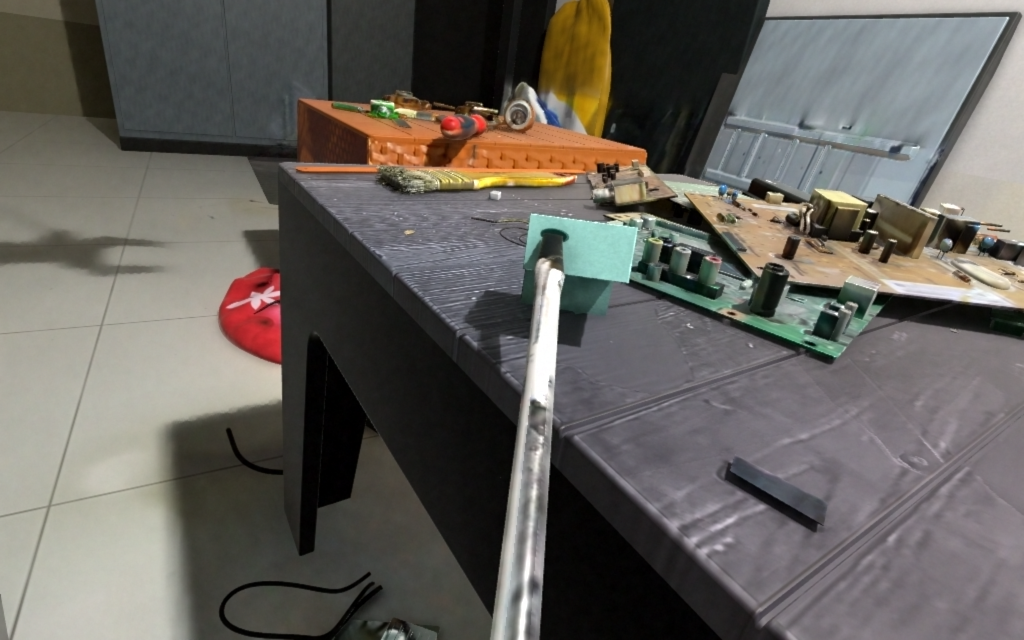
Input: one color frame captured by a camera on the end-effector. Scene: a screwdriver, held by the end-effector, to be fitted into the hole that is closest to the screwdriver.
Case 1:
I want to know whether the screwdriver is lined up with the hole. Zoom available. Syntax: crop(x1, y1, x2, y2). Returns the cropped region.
crop(480, 180, 580, 280)
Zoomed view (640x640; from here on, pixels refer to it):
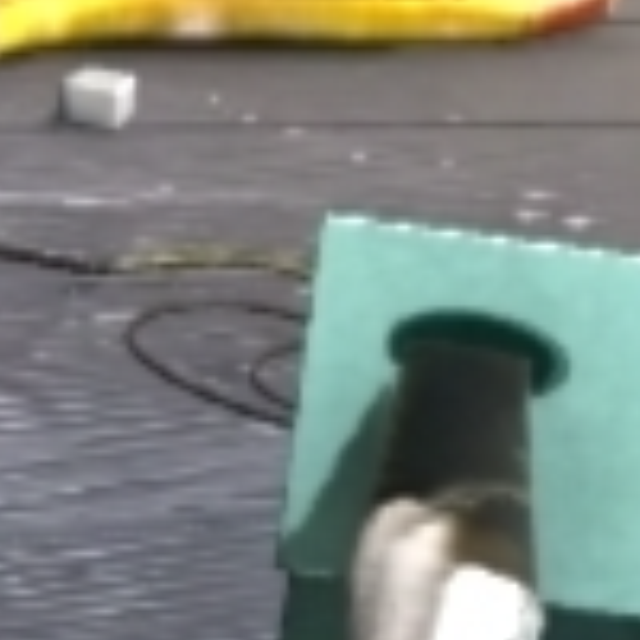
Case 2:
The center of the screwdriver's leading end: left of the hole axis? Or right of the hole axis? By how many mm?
0.6 mm left
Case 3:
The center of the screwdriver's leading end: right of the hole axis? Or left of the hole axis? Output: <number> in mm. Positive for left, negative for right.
0.6
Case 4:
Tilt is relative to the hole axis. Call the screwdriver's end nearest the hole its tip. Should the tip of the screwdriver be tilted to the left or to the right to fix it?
The tip should be tilted to the left.
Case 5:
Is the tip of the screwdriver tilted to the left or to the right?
The tip is tilted to the right.
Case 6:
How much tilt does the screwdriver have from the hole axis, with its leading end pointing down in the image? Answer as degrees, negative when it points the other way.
-27.9
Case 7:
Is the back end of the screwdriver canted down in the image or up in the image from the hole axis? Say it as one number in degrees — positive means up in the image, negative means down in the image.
-27.9
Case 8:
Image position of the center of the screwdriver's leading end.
(466, 351)
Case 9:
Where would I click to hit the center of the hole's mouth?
(477, 354)
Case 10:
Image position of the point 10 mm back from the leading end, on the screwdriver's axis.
(457, 448)
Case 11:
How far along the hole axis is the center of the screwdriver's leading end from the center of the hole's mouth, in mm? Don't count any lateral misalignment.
Can't tell exactly from nearly end-on: about 0 to 17 mm. A side view would help.
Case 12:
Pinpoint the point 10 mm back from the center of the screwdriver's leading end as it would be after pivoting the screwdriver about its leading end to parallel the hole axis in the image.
(468, 352)
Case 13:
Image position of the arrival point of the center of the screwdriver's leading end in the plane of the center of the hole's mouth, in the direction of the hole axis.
(466, 351)
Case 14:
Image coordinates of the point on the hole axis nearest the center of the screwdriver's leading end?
(477, 354)
